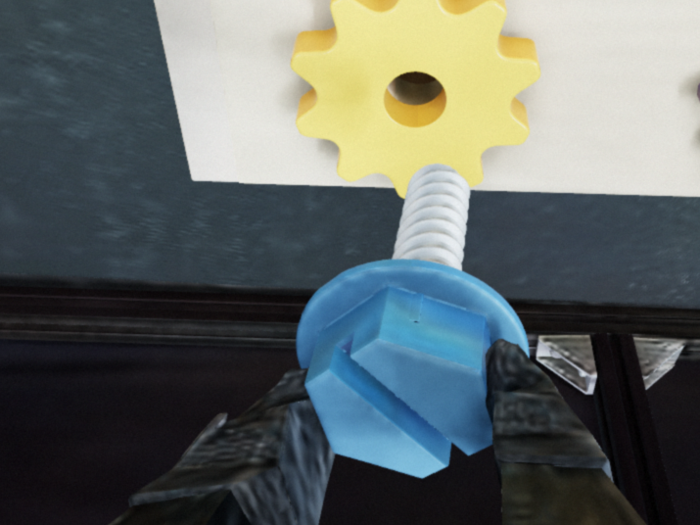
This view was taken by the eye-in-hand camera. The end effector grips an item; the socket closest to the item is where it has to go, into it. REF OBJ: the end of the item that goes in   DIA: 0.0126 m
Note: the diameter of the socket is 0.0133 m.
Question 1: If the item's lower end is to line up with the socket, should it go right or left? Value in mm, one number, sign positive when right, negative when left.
-4.1
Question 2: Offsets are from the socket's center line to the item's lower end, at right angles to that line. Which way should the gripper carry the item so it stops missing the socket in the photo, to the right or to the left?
It should carry it to the left.
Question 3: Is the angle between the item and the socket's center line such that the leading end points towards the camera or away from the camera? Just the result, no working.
Away
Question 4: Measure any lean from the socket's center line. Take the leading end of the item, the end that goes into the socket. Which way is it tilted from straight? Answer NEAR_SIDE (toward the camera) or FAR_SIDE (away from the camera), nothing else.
FAR_SIDE
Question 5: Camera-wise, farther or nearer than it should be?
Farther
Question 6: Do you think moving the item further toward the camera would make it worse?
No
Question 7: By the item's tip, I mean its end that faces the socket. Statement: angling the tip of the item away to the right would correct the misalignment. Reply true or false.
false
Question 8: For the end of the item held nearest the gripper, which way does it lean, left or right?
left
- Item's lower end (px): [436, 188]
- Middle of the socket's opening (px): [415, 100]
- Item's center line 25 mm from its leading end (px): [423, 266]
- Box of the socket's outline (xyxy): [383, 71, 446, 127]
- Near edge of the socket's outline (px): [414, 71]
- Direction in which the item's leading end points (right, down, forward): [0.12, -0.66, 0.74]
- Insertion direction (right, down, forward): [0.01, -0.75, 0.66]
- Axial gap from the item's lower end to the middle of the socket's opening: 28.9 mm
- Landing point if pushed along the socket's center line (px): [434, 105]
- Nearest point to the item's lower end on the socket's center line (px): [414, 183]
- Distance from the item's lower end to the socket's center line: 4.3 mm
